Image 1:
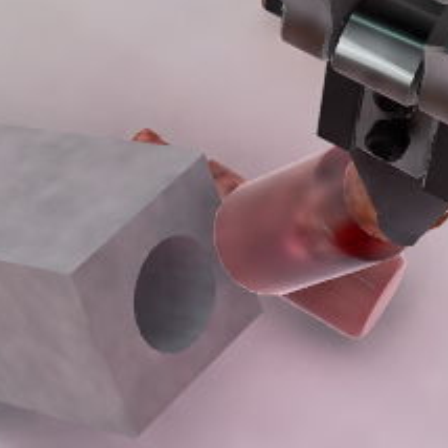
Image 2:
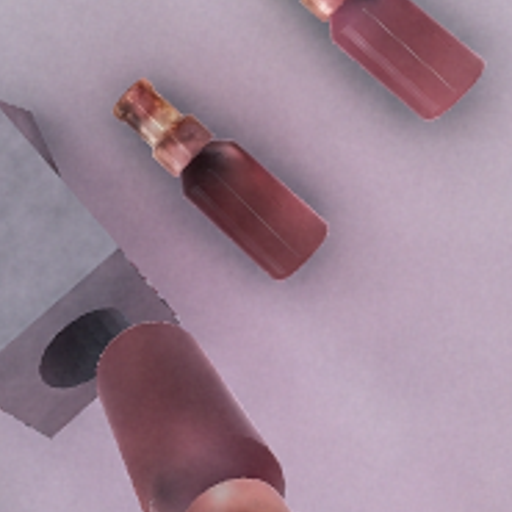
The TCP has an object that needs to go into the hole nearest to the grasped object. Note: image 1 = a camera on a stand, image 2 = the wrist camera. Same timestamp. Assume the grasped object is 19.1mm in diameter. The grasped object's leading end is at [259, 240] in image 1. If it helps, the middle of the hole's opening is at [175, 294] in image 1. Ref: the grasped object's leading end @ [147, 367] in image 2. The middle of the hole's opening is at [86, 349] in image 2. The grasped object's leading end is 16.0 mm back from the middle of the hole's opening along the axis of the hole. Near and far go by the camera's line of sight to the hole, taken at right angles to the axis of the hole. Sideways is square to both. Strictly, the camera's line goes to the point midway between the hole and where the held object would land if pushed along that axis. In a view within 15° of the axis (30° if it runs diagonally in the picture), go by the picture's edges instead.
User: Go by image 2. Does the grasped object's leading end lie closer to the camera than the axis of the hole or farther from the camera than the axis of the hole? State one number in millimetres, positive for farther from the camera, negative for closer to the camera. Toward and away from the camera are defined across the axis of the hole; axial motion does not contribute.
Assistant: -9

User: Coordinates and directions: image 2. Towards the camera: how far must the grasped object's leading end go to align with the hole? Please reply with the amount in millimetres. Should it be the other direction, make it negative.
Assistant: -9

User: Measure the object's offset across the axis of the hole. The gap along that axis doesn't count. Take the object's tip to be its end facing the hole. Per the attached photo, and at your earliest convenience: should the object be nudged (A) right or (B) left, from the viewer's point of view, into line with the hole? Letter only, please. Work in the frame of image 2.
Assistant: B

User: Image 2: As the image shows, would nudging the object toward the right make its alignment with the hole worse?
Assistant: Yes

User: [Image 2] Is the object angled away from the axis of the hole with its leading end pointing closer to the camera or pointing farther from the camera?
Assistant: Farther

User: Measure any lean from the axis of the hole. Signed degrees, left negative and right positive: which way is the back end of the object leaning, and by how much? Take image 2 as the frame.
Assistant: -6.8°

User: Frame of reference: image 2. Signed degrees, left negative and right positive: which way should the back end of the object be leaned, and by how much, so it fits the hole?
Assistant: +6.8°
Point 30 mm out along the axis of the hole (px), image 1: [313, 322]
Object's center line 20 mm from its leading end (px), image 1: [324, 214]
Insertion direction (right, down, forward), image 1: [-0.69, -0.08, 0.72]
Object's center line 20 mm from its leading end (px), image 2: [186, 442]
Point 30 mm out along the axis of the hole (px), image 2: [177, 478]
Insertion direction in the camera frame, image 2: [-0.52, -0.50, 0.70]
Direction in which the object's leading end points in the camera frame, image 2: [-0.24, -0.24, 0.94]
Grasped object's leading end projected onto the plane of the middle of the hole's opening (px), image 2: [99, 304]
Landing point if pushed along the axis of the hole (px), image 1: [188, 228]

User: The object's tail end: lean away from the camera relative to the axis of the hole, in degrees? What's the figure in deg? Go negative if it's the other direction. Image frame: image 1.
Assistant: -21.1

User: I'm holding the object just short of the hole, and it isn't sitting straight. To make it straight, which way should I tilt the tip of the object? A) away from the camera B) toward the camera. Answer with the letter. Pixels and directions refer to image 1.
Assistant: B
